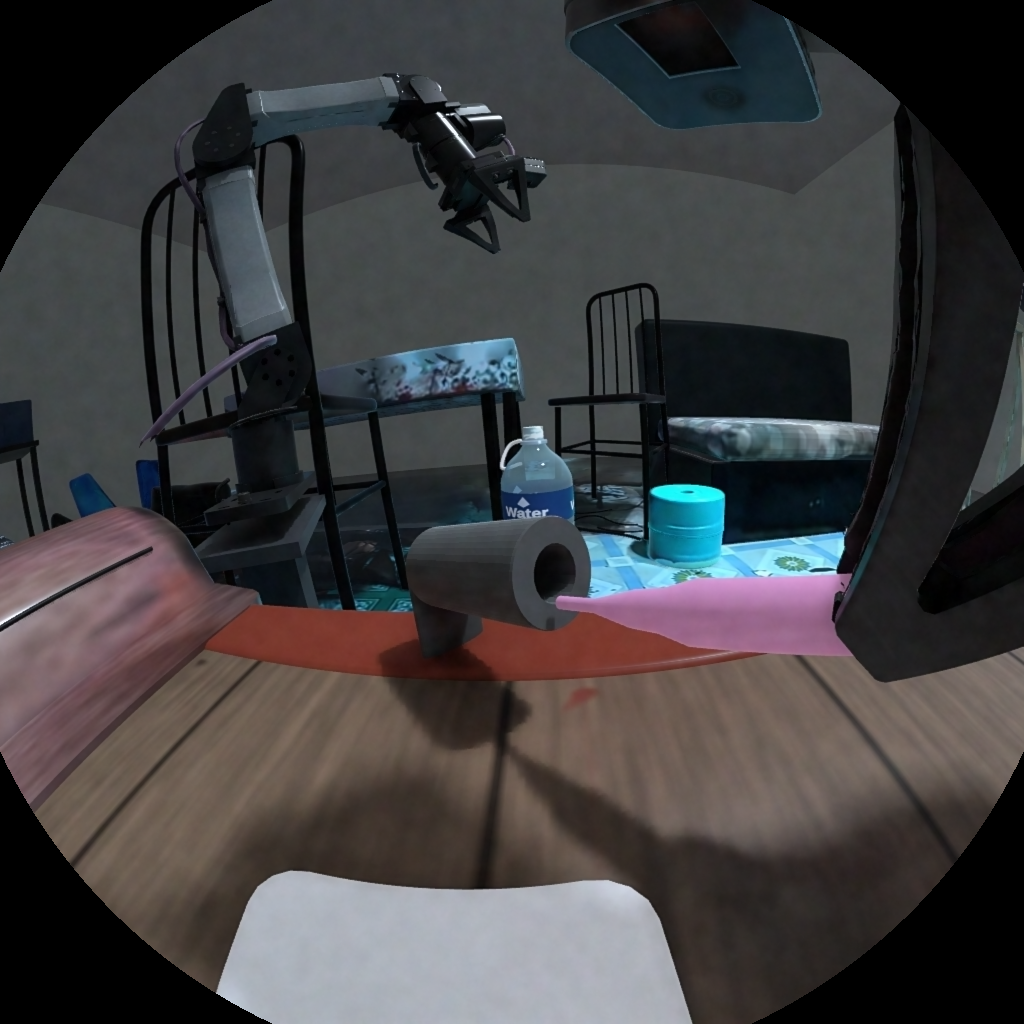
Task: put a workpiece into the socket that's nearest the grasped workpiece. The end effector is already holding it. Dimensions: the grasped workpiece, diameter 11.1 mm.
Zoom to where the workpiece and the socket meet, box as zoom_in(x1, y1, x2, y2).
zoom_in(490, 470, 740, 720)
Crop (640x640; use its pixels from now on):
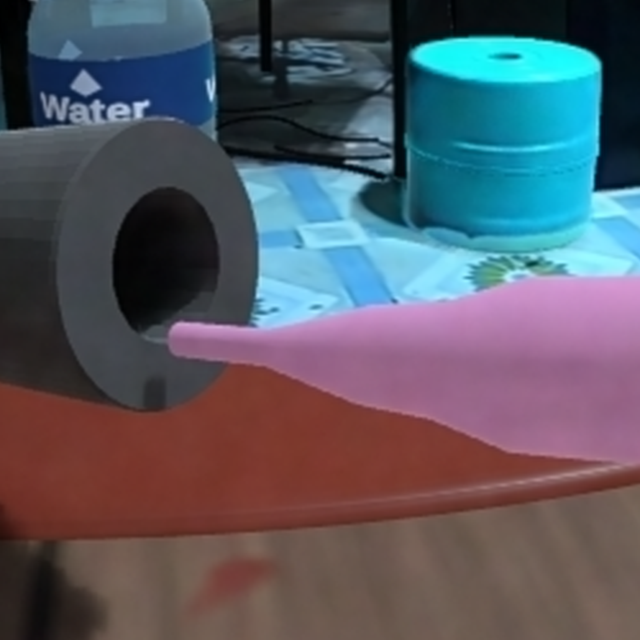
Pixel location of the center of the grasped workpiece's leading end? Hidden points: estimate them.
(179, 339)
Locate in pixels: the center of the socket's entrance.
(168, 265)
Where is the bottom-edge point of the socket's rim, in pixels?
(161, 344)
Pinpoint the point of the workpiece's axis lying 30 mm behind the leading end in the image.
(526, 364)
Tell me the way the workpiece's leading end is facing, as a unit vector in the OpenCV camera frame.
[-0.64, 0.09, 0.76]
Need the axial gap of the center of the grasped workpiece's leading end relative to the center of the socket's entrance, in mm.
2.3 mm
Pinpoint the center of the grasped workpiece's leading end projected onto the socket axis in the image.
(188, 266)
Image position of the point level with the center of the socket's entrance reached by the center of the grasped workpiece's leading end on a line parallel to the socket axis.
(159, 336)
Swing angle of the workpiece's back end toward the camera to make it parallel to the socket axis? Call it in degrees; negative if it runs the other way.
0
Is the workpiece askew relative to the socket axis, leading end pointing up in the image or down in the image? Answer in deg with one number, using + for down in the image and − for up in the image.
+1
